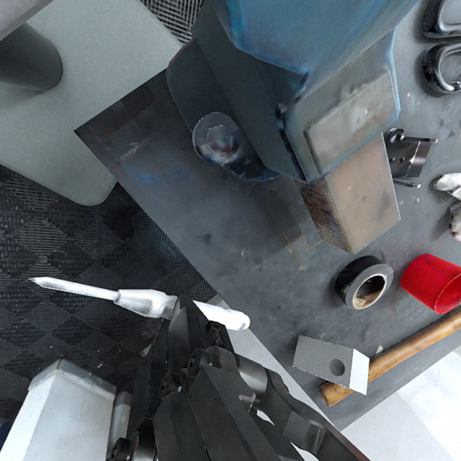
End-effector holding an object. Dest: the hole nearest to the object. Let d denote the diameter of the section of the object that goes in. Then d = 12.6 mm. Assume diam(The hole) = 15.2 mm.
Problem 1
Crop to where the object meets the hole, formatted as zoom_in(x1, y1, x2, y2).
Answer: zoom_in(140, 210, 390, 460)
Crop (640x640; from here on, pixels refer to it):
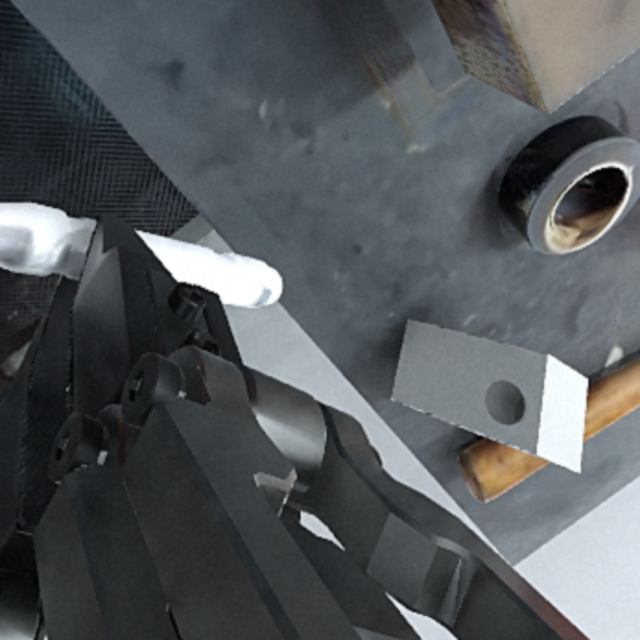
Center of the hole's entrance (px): (504, 402)
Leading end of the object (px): (270, 286)
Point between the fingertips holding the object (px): (98, 235)
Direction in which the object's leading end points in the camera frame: [0.62, 0.38, 0.68]
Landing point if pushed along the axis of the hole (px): (492, 396)
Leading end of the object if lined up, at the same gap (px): (282, 292)
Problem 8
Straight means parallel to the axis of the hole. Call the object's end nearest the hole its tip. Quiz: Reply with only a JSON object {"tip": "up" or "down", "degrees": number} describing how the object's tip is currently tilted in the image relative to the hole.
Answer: {"tip": "up", "degrees": 8}
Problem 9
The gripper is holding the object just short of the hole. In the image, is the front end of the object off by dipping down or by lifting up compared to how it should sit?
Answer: up
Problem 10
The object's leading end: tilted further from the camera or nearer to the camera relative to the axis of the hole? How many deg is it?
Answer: Further, 11 deg
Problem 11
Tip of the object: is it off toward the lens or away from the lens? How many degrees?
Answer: Away from the lens, 11°
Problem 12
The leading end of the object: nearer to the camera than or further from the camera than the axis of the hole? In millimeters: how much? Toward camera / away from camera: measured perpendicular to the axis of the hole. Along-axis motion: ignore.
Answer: Further, 5.1 mm
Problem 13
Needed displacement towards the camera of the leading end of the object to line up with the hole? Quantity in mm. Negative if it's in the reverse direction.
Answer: 5.1
